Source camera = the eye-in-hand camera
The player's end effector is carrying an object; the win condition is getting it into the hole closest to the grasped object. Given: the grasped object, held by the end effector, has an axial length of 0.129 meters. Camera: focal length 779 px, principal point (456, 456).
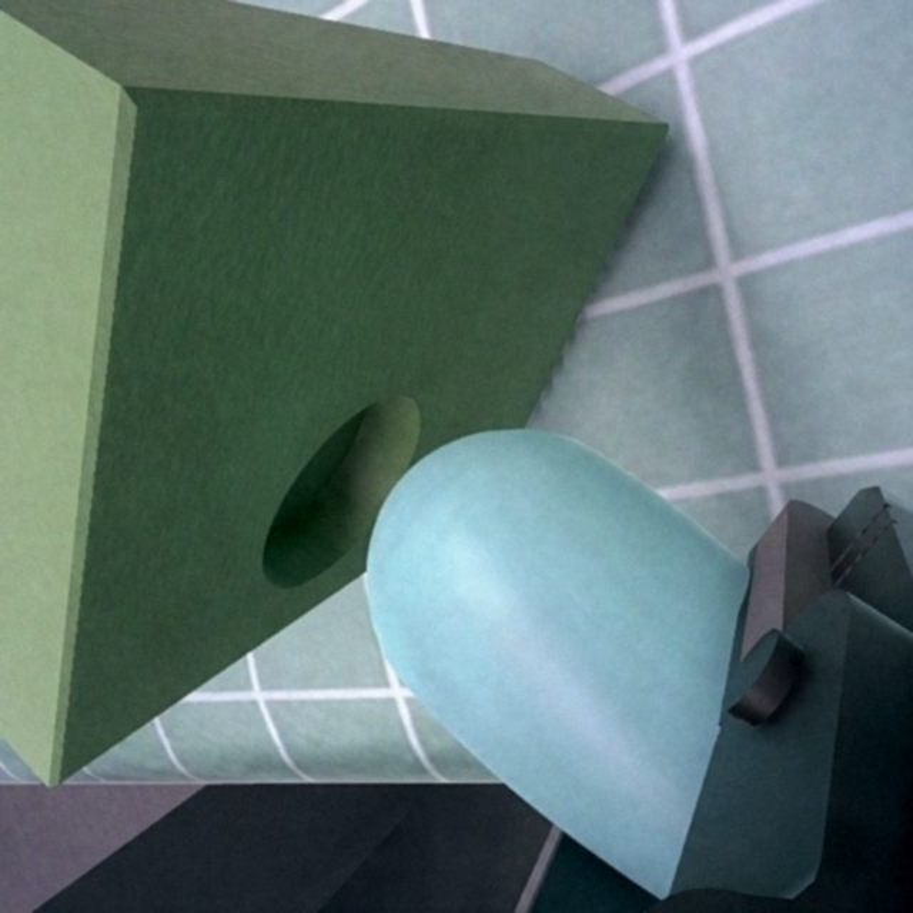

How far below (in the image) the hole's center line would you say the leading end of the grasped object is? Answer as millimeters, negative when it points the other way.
-5.2

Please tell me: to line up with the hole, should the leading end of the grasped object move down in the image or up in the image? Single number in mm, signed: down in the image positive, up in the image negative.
5.2

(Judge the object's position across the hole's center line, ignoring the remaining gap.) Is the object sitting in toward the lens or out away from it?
in

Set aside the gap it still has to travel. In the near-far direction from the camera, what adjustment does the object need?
Move it farther from the camera.

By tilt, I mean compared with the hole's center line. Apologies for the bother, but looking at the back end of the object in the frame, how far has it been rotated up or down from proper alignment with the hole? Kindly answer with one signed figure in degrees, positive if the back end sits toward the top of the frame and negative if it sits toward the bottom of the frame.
-4°

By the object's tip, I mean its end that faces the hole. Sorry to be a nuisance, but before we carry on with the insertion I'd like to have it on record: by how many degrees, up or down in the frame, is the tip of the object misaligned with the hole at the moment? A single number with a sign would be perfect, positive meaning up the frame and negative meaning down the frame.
+4°

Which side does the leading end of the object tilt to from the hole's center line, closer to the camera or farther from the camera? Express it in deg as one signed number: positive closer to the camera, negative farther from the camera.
-1
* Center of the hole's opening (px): (347, 494)
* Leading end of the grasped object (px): (406, 486)
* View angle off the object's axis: 69°
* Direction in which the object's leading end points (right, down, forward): [-0.73, -0.59, 0.33]
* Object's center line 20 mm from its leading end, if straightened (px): (550, 593)
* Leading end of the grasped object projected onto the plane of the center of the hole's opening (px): (322, 424)
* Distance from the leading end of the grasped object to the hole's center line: 19.8 mm
